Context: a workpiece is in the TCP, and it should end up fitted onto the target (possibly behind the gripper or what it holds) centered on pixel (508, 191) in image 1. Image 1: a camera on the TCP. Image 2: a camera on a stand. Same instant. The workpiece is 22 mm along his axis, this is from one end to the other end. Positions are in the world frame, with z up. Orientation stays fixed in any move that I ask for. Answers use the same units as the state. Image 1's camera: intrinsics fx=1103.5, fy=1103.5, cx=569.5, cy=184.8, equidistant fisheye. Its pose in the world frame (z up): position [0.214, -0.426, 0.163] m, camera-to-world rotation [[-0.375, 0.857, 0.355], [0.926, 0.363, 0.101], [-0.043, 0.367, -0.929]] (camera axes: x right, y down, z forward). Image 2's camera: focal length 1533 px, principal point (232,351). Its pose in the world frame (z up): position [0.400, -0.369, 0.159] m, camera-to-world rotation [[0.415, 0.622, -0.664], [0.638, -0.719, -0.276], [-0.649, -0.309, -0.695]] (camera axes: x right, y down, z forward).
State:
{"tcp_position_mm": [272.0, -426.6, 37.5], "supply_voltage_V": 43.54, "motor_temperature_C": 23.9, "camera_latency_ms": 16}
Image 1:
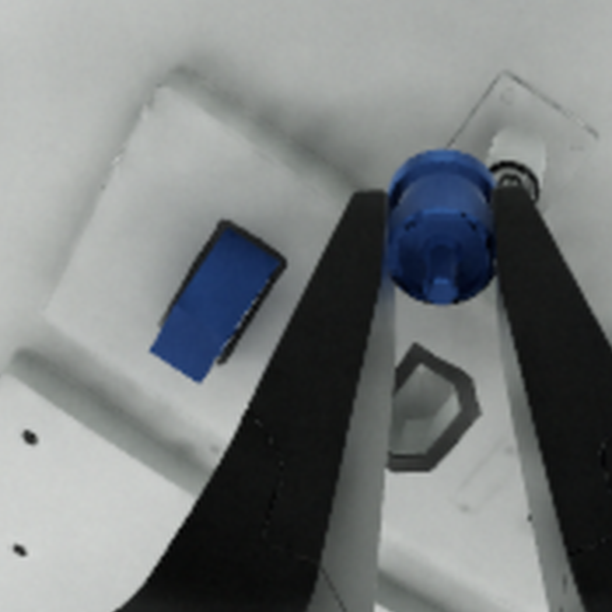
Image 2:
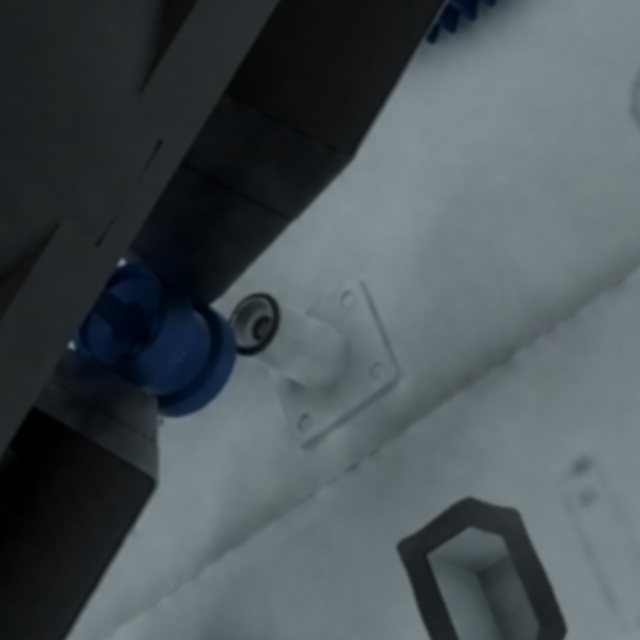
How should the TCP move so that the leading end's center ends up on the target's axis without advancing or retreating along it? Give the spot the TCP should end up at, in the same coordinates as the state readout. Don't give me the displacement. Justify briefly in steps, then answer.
Now at [272.0, -426.6, 37.5]
Move by [-1.9, 7.9, 0.0]
x: 272.0 - 1.9 = 270.1
y: -426.6 + 7.9 = -418.7
z: 37.5 + 0.0 = 37.5
Final answer: [270.1, -418.7, 37.5]
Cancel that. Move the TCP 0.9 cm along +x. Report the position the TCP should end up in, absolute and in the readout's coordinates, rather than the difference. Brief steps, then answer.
Now at [272.0, -426.6, 37.5]
Move by [9.0, 0.0, 0.0]
x: 272.0 + 9.0 = 281.0
y: -426.6 + 0.0 = -426.6
z: 37.5 + 0.0 = 37.5
Final answer: [281.0, -426.6, 37.5]
